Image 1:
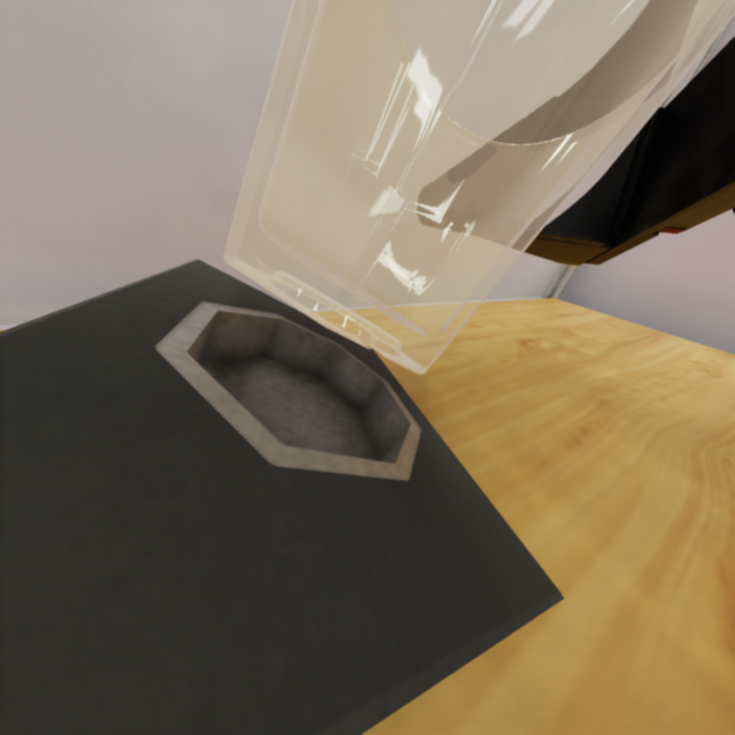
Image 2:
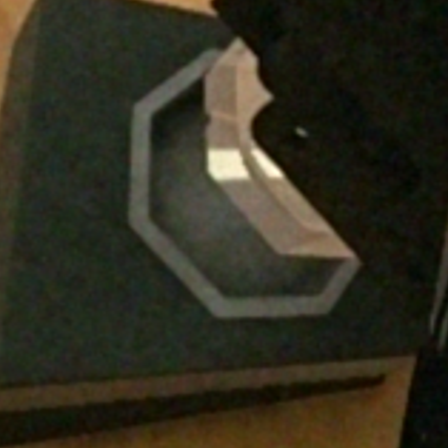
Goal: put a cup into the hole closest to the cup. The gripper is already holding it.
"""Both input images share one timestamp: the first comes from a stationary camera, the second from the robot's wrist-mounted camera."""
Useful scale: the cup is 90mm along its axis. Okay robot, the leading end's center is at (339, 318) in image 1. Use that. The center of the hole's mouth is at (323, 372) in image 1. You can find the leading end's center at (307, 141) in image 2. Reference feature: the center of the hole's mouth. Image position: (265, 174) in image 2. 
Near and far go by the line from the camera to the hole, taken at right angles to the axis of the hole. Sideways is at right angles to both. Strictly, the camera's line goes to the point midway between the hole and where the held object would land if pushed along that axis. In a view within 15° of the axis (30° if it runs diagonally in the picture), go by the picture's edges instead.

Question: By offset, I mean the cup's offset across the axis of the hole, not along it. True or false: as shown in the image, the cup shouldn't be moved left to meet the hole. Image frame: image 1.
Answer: True
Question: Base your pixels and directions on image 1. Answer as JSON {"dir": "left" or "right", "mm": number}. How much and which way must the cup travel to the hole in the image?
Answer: {"dir": "right", "mm": 4}
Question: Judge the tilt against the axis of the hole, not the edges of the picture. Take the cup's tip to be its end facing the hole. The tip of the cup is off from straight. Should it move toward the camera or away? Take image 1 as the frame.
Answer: away
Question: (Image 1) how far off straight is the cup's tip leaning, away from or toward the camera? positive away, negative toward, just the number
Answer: -5°
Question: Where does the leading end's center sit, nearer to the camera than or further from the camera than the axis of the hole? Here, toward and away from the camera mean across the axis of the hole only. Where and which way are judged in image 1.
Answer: further
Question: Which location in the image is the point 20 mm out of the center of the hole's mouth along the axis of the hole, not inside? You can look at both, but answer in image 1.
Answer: (354, 321)
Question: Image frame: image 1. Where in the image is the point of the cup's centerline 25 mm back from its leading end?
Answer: (380, 243)
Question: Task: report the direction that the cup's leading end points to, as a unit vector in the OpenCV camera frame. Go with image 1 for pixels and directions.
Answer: [-0.51, 0.84, 0.20]
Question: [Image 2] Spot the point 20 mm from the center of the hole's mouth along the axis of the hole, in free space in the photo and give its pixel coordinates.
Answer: (300, 147)
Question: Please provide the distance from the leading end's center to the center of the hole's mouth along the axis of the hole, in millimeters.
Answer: 18 mm
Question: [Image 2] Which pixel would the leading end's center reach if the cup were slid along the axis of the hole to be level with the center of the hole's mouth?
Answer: (277, 164)
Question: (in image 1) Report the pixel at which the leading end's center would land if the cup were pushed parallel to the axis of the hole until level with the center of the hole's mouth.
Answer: (312, 362)
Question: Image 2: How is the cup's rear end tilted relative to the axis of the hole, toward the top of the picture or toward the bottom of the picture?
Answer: down
